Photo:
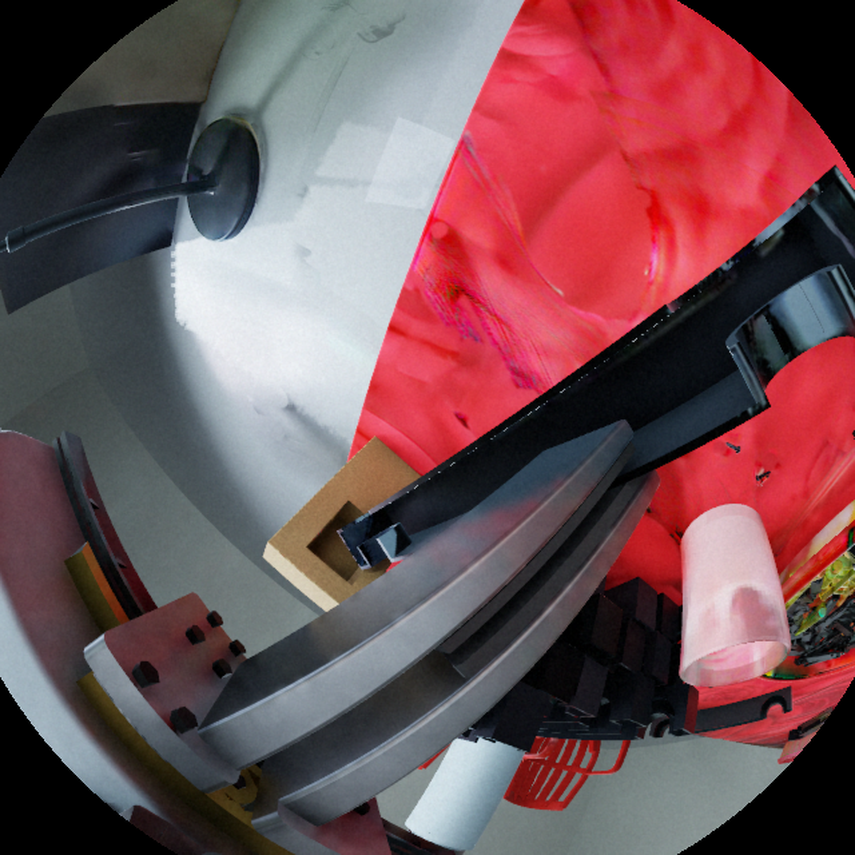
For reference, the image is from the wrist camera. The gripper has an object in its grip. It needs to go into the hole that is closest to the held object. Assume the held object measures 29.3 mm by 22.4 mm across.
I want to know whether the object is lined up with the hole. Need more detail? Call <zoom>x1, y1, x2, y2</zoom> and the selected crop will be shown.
<zoom>270, 360, 580, 670</zoom>
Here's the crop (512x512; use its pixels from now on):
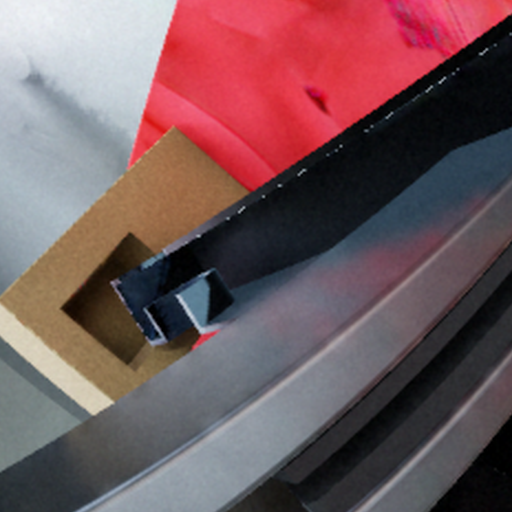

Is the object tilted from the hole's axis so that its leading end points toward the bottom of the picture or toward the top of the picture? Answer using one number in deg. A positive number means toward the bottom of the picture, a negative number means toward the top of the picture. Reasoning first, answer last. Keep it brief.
Leading end at (168, 290)
50 mm back along its center line: (251, 252)
If it were straight, that would be at (246, 226)
The difference has a component of 23.5 px toward the bottom of the picture
At about 3.84 px/mm, that's 23.5 / 3.84 = 6.1 mm
Its rear end leans asin(6.1 / 50) = 7° that way, so its leading end points toward the top of the picture
So: -7

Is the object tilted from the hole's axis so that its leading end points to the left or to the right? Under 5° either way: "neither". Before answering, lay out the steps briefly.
Leading end at (168, 290)
50 mm back along its center line: (251, 252)
If it were straight, that would be at (246, 226)
The difference has a component of 6.3 px to the right
At about 3.93 px/mm, that's 6.3 / 3.93 = 1.6 mm
Its rear end leans asin(1.6 / 50) = 2° that way, so its leading end points to the left
So: neither

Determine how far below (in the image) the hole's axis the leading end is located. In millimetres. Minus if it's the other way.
-4.2

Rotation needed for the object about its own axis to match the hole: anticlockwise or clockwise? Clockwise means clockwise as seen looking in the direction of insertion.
anticlockwise

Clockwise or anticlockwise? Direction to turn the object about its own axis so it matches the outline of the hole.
anticlockwise

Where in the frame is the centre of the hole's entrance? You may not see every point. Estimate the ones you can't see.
(131, 299)

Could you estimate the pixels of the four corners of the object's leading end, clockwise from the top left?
(110, 282), (185, 238), (222, 297), (151, 346)

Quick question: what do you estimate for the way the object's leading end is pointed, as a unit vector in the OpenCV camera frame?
[-0.51, 0.44, 0.74]

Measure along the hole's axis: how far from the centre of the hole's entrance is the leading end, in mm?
3.0 mm

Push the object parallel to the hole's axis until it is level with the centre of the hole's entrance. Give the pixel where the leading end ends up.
(165, 293)
